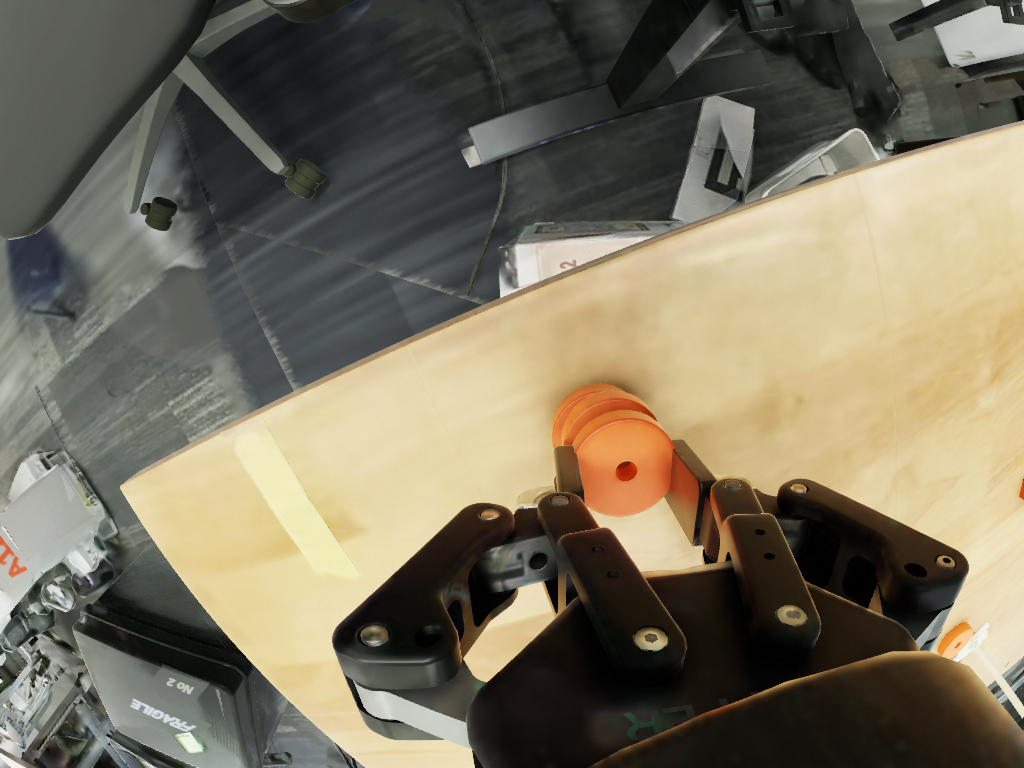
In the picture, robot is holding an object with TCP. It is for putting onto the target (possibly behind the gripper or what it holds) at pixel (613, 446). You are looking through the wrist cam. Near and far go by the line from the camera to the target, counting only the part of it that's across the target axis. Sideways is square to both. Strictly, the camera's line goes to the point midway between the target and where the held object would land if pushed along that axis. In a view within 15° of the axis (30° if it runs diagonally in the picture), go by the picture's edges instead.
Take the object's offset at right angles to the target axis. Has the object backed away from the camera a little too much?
Yes
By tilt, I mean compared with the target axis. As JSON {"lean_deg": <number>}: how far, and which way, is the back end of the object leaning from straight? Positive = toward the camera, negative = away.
{"lean_deg": 3}
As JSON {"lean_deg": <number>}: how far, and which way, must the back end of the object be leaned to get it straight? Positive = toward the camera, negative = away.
{"lean_deg": -3}
